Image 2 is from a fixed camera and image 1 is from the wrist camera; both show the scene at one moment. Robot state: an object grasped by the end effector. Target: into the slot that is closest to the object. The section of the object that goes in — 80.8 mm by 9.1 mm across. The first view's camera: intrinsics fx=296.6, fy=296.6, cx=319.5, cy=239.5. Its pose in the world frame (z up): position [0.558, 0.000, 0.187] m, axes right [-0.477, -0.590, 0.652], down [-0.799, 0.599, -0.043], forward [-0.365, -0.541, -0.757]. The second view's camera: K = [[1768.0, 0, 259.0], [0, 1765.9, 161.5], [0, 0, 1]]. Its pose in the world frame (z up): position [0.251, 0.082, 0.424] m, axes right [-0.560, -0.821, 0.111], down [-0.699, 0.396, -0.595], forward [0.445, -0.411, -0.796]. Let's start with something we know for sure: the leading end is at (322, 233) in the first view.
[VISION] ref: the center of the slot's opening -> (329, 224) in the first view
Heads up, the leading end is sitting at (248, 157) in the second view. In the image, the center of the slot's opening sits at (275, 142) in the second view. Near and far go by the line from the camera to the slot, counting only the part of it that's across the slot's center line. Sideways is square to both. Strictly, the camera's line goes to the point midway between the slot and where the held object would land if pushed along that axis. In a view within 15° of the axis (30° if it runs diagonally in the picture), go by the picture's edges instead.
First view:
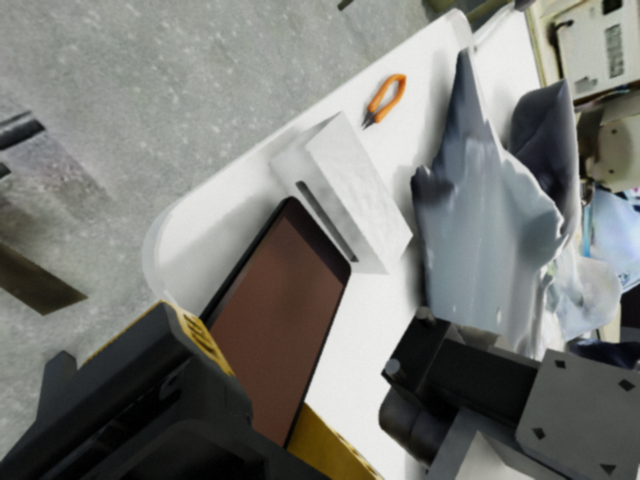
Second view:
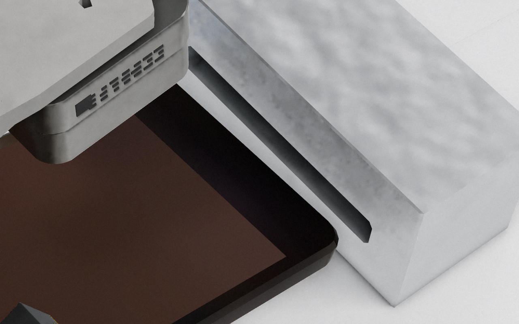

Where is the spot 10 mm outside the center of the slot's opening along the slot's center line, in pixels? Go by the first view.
(322, 233)
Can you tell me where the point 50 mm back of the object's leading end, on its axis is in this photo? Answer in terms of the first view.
(295, 286)
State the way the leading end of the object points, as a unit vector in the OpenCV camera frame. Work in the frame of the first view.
[0.35, -0.69, 0.64]
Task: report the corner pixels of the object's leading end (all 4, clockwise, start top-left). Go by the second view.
(166, 69), (342, 228), (333, 250), (159, 91)
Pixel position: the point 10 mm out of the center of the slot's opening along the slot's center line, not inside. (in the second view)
(249, 158)
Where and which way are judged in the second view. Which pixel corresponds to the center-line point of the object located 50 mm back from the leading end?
(121, 223)
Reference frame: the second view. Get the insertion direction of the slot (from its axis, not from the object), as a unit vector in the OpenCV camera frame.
[0.76, -0.47, 0.46]
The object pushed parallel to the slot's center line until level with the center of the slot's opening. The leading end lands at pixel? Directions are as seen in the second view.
(275, 141)
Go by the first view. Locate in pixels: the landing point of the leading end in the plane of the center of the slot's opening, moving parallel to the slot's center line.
(329, 224)
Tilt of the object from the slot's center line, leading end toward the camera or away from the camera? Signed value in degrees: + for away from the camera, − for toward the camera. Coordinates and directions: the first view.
10
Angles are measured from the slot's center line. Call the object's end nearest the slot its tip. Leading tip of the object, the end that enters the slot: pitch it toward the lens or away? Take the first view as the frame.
Toward the lens
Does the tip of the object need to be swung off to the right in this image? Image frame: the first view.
Yes.
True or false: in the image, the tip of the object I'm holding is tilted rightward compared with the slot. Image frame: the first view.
False
